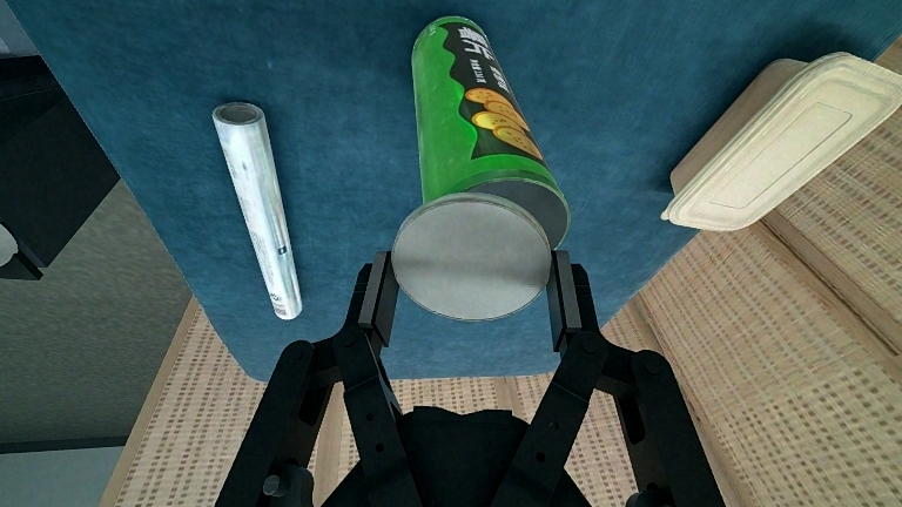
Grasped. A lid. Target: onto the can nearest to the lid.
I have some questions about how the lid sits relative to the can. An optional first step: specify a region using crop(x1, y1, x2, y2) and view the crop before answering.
crop(300, 30, 710, 440)
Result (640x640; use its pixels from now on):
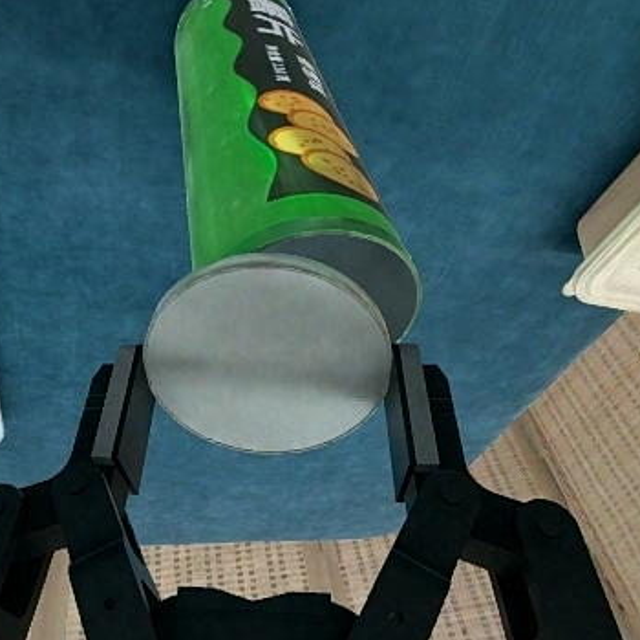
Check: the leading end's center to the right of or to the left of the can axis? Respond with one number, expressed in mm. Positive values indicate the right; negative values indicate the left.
-14.4
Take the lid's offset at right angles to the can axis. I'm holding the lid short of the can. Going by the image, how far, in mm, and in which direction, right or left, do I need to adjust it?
14.4 mm, right
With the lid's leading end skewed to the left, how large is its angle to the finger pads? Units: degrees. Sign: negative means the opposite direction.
0
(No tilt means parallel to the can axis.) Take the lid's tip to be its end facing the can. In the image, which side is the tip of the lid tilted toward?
Right
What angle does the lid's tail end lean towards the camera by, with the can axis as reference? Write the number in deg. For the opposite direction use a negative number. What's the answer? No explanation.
13
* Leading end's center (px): (266, 358)
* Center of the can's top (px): (308, 322)
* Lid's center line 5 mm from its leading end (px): (265, 369)
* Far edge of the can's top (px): (319, 386)
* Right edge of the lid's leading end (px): (389, 342)
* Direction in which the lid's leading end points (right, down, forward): [0.08, -0.63, 0.77]
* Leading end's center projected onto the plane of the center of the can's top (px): (261, 334)
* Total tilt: 15 degrees
